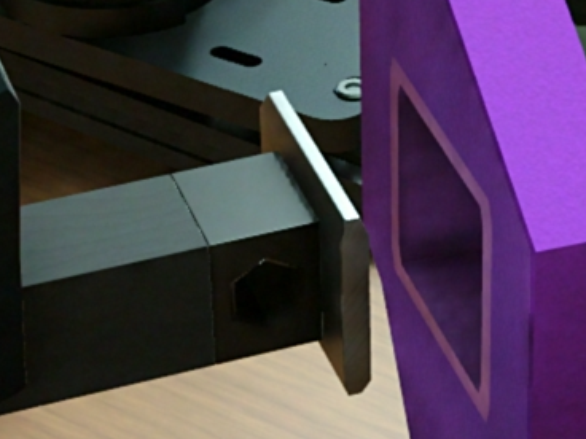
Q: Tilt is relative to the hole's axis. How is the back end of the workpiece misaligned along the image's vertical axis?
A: Tilted down
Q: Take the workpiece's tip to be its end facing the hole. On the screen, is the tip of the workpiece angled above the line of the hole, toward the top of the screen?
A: Yes
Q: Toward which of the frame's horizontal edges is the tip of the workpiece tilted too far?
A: Toward the top edge
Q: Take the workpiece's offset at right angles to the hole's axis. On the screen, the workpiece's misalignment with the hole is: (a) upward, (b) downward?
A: (a) upward
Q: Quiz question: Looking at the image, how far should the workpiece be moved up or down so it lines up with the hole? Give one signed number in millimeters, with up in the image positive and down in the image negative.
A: -4 mm
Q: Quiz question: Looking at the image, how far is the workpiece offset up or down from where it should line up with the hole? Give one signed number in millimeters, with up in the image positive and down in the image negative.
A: +4 mm
